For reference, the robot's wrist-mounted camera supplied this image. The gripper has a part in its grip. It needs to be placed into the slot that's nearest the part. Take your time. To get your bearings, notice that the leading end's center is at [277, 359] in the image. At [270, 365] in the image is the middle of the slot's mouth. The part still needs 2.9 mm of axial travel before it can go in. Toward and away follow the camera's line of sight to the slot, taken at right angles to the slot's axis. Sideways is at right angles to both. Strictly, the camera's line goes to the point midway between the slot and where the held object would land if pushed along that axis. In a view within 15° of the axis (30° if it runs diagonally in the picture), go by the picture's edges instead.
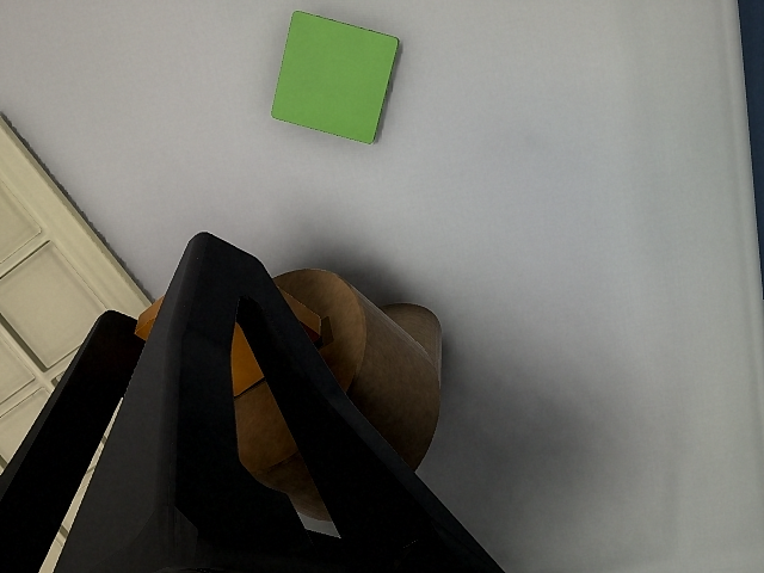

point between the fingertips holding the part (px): [178, 286]
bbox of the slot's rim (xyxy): [220, 323, 323, 405]
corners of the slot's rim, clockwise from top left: [220, 384], [318, 323], [323, 345], [222, 405]
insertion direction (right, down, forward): [0.54, 0.49, 0.68]
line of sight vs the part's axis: 62°
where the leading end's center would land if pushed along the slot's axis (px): [286, 365]
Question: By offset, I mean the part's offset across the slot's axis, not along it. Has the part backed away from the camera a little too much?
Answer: No
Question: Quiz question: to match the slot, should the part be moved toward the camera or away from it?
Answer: Away from it
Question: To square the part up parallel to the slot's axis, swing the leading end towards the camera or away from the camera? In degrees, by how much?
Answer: 12° away
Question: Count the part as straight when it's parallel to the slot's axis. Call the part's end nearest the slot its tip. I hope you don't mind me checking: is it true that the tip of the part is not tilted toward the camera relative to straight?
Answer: No
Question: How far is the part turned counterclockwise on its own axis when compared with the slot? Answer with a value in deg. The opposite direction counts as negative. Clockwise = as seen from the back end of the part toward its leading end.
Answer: -4
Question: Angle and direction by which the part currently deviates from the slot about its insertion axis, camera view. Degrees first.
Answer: 4° clockwise
